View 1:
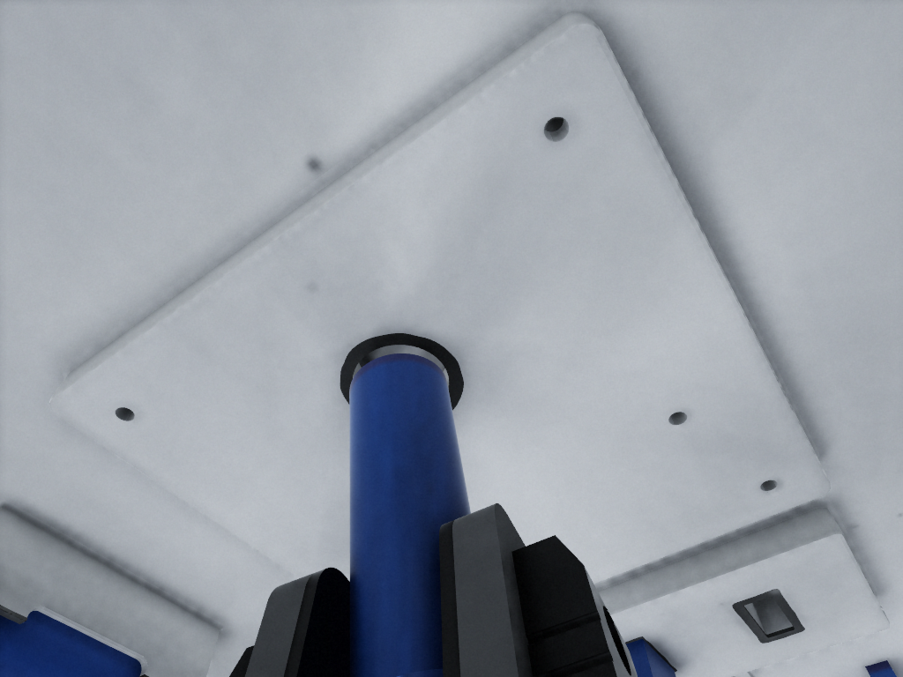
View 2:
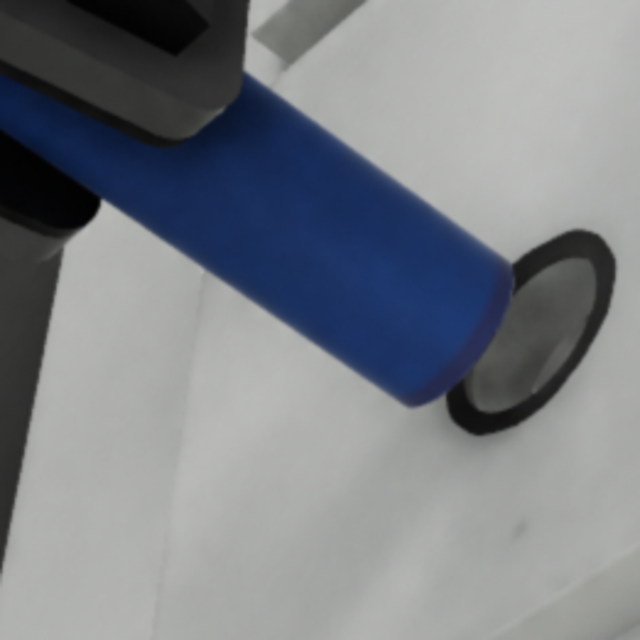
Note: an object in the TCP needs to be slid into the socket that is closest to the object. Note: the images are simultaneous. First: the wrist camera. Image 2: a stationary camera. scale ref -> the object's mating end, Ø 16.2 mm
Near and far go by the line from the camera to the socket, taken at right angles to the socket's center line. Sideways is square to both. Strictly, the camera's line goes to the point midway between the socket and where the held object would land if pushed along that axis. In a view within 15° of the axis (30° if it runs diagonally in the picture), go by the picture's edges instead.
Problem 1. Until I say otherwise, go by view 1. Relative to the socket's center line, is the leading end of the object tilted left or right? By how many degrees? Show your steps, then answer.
Leading end at (398, 388)
30 mm back along its center line: (414, 547)
If it were straight, that would be at (387, 543)
The difference has a component of 27.2 px right
At about 7.82 px/mm, that's 27.2 / 7.82 = 3.5 mm
Its rear end leans asin(3.5 / 30) = 7° that way, so its leading end points left
=> left, 7°
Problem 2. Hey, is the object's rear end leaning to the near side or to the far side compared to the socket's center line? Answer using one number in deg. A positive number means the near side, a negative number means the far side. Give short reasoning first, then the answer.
Leading end at (398, 388)
30 mm back along its center line: (414, 547)
If it were straight, that would be at (387, 543)
The difference has a component of 3.8 px to the far side
At about 4.78 px/mm, that's 3.8 / 4.78 = 0.8 mm
Its rear end leans asin(0.8 / 30) = 2° that way, so its leading end points to the near side
=> -2
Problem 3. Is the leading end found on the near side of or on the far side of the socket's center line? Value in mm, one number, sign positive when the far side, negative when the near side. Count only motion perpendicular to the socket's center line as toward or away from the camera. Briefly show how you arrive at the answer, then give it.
View 1: leading end at (398, 388), socket at (400, 383)
View 2: leading end at (458, 335), socket at (529, 331)
Let g be the gap along the axis, d the offset away from view 1's camera, and s the offset to the right in view 1
s ≈ -0.3 mm
In view 1 it looks 1.0 mm out along the axis: 0.65 g + 0.76 d = 1.0
In view 2 it looks 4.0 mm across the axis (down is positive): -0.97 d + 0.25 s = 4.0
Solving: g = 6.5 mm, d = -4.2 mm
=> -4.2
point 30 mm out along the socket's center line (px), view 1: (391, 522)
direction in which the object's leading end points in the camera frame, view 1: [-0.13, -0.62, 0.78]
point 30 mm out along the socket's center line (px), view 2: (285, 154)
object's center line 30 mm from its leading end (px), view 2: (196, 148)
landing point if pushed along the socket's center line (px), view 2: (509, 371)
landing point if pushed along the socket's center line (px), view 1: (400, 364)
